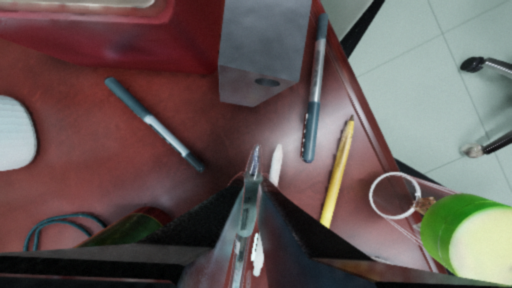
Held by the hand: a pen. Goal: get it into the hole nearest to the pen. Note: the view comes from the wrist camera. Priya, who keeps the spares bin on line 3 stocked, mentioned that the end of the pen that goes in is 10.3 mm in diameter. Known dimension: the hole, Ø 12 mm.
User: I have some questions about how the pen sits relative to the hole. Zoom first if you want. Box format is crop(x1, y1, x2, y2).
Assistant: crop(170, 50, 360, 240)
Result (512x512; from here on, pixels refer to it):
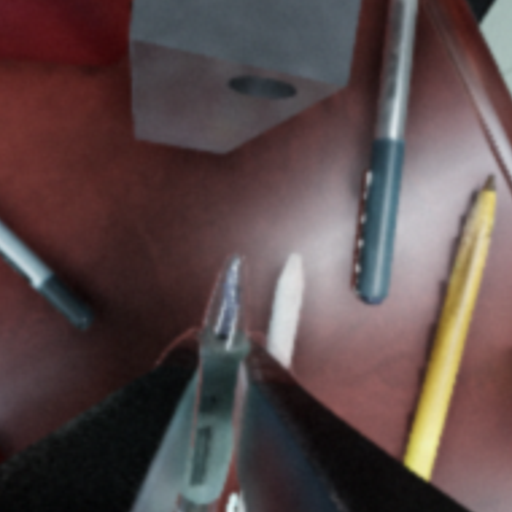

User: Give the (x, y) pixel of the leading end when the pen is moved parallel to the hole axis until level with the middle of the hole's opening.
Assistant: (260, 88)

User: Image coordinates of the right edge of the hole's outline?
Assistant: (296, 93)

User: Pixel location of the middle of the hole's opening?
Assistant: (262, 88)

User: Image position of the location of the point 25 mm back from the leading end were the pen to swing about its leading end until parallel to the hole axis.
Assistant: (217, 389)

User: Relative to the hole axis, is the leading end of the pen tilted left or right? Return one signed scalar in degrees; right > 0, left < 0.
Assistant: 1

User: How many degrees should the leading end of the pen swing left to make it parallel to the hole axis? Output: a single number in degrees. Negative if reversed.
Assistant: 1

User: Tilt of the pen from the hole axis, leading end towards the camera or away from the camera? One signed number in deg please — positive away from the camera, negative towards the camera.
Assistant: -16

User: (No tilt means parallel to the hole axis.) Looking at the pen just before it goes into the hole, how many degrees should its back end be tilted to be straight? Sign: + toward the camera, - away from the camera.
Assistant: +16°

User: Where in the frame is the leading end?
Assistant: (236, 254)

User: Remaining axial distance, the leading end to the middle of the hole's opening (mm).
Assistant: 29.2 mm

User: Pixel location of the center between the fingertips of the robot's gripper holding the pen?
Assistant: (217, 366)

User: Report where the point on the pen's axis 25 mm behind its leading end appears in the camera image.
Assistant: (218, 371)

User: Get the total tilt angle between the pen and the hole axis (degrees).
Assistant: 16
